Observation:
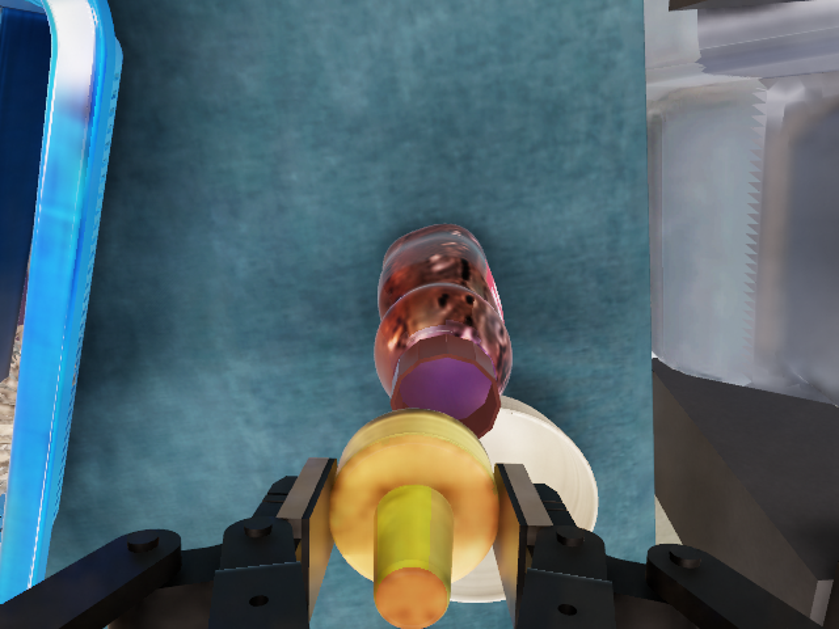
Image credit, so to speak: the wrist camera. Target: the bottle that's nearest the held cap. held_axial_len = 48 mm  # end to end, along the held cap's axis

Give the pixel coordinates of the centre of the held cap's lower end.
(415, 478)

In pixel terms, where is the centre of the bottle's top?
(445, 403)

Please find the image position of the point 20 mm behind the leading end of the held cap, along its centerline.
(413, 519)

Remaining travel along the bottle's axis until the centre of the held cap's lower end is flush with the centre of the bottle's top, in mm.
35 mm

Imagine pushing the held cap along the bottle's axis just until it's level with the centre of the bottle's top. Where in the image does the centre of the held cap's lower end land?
(416, 411)

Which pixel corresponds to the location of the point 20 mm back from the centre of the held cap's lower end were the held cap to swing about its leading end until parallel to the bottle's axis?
(413, 531)

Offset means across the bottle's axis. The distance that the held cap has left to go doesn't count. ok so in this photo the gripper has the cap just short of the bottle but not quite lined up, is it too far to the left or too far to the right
too far to the left

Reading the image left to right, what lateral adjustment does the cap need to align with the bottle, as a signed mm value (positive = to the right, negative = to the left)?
+9 mm

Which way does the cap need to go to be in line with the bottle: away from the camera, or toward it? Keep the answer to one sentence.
It needs to go toward the camera.

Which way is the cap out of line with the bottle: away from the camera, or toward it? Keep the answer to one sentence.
It is out of line away from the camera.

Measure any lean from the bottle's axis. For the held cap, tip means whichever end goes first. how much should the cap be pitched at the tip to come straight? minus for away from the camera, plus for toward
+9°

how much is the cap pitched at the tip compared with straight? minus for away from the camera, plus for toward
-9°
